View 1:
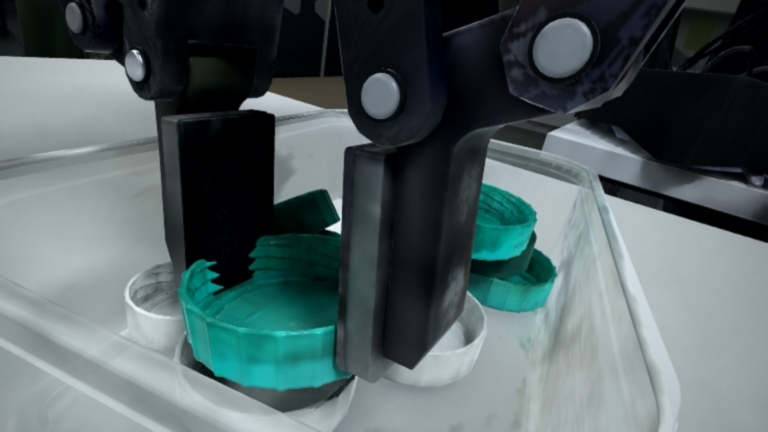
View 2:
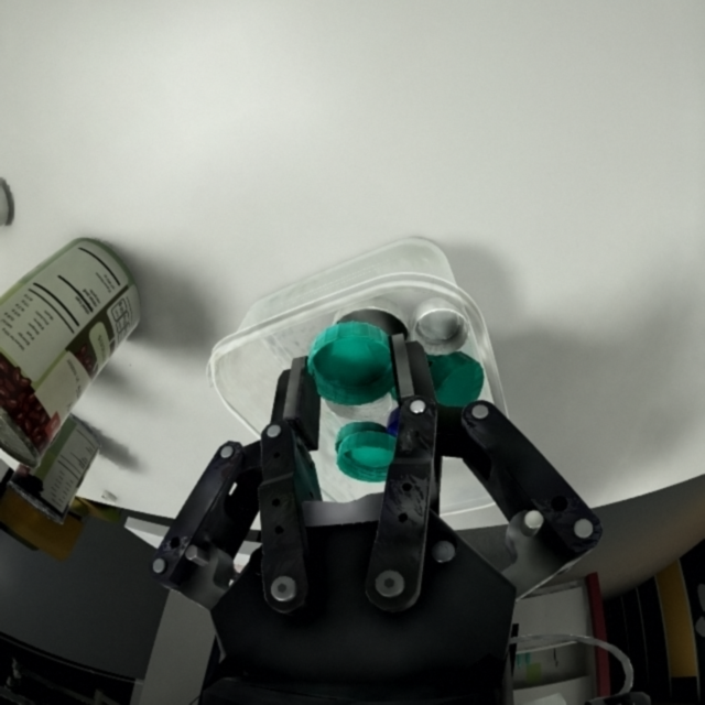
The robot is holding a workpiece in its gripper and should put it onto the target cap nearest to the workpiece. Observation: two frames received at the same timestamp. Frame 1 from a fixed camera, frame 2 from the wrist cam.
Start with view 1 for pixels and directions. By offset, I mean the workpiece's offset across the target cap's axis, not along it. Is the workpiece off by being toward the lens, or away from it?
Toward the lens, 6.1 mm.
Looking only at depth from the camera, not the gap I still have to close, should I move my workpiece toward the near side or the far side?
Toward the far side.
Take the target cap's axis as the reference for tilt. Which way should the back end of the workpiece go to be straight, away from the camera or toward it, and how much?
Toward the camera, 5 degrees.
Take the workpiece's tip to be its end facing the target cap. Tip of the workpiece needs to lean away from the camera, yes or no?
Yes
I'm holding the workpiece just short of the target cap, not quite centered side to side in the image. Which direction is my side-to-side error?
Rightward.
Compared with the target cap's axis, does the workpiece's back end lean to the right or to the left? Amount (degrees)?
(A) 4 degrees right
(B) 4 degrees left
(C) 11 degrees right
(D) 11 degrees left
B
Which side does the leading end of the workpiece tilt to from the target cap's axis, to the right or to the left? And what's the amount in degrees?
4 degrees right
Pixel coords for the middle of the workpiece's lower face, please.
(294, 324)
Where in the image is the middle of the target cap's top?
(273, 344)
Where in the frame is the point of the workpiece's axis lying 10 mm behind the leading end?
(295, 281)
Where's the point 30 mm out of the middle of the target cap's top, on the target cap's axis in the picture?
(283, 224)
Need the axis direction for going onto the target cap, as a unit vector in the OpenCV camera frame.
[-0.16, 0.90, 0.39]
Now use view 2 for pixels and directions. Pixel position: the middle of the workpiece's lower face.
(353, 356)
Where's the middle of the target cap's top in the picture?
(370, 342)
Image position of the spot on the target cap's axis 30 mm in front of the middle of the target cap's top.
(365, 388)
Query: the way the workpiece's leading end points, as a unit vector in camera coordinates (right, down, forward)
[-0.01, -0.63, 0.77]
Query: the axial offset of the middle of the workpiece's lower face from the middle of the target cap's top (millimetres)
10.5
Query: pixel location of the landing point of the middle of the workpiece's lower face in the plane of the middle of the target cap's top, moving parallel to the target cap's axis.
(355, 341)
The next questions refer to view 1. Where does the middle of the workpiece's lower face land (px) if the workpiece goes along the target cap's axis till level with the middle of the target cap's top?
(290, 364)
